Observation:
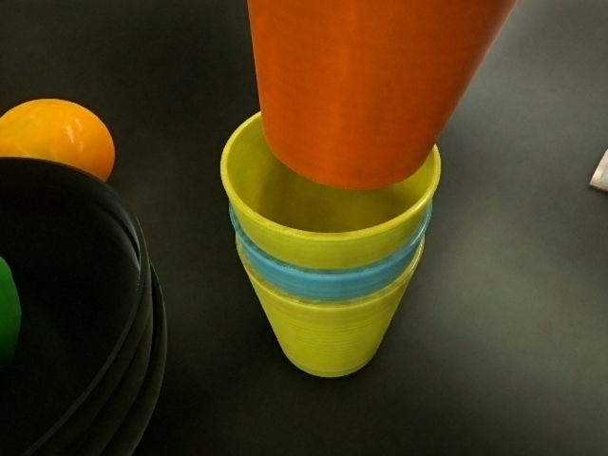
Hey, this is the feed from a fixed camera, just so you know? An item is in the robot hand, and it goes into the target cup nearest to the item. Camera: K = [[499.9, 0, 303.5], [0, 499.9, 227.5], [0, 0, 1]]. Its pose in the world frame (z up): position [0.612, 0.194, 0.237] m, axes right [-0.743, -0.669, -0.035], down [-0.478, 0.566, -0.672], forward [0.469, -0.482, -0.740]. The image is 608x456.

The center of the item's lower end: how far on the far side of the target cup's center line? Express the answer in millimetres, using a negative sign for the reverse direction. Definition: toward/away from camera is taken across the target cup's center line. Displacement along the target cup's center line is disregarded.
-4.3

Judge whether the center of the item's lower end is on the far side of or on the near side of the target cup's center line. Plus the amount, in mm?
4.3 mm to the near side

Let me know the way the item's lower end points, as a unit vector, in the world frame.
[0.09, 0.10, -0.99]

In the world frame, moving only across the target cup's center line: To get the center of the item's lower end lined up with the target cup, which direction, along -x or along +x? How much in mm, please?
6.8 mm +x

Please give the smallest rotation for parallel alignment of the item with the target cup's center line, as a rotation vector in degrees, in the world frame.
[-6, 5, 0]

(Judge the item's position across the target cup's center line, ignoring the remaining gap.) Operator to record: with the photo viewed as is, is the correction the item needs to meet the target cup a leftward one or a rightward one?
Leftward

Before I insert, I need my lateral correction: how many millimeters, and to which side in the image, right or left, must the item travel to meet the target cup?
5.3 mm, left

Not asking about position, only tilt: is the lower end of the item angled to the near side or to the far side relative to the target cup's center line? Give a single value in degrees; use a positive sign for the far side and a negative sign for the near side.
-1

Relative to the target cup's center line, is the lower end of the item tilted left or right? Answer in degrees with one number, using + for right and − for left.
-8

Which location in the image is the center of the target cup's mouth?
(329, 156)

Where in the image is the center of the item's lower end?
(345, 136)

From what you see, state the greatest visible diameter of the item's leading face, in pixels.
165

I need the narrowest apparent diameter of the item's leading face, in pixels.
98

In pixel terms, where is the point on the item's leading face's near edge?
(345, 191)

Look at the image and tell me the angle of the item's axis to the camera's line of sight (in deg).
54

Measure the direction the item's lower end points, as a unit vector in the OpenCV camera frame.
[-0.10, 0.68, 0.73]

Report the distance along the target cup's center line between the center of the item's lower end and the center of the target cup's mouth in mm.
12.2 mm

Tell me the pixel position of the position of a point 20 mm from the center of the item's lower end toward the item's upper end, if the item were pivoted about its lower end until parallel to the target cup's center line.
(346, 83)

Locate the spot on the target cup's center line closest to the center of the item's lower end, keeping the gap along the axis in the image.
(329, 128)

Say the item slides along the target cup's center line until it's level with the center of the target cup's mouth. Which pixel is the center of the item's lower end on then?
(344, 164)

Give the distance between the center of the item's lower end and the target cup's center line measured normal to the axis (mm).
6.8
